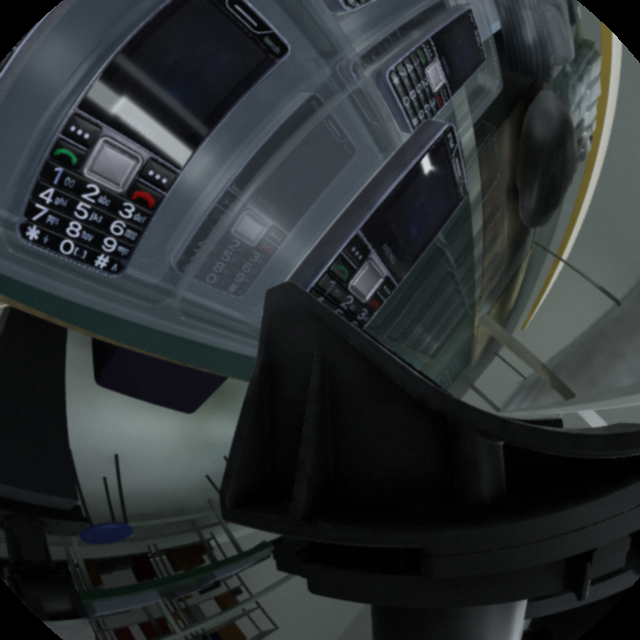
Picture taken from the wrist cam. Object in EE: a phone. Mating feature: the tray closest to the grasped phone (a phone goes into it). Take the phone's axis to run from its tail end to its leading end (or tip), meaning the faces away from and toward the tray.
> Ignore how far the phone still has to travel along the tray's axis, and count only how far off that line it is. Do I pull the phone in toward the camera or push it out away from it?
Pull it in toward the camera, 3.2 mm.
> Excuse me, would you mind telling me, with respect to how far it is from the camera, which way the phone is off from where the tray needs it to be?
Too far from the camera
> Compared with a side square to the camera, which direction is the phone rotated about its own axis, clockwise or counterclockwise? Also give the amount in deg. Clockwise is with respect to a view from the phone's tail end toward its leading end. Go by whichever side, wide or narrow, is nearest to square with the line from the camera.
Clockwise, 18°
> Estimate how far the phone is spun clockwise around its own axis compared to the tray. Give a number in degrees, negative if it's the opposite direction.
+1
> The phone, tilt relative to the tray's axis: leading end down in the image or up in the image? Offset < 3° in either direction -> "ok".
ok
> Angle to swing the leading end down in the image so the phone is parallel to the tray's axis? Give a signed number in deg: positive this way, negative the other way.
-1
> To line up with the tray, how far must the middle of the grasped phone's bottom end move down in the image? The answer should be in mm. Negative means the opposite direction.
+12.4
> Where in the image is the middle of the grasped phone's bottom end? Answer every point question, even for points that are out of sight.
[371, 233]
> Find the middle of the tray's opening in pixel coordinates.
[314, 229]
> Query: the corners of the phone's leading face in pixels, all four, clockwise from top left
[425, 115], [446, 185], [319, 344], [255, 315]
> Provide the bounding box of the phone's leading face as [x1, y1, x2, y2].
[255, 115, 446, 344]
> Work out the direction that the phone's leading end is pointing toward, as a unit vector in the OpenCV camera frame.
[-0.59, -0.56, 0.58]
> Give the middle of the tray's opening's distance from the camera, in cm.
14.9 cm
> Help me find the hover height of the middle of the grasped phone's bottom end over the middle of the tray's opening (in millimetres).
30.3 mm
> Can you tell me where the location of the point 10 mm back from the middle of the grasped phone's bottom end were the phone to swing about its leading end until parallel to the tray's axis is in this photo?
[387, 243]
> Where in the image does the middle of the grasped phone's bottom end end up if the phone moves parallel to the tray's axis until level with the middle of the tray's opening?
[330, 211]
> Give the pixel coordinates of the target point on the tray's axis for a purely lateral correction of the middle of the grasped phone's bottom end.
[353, 254]
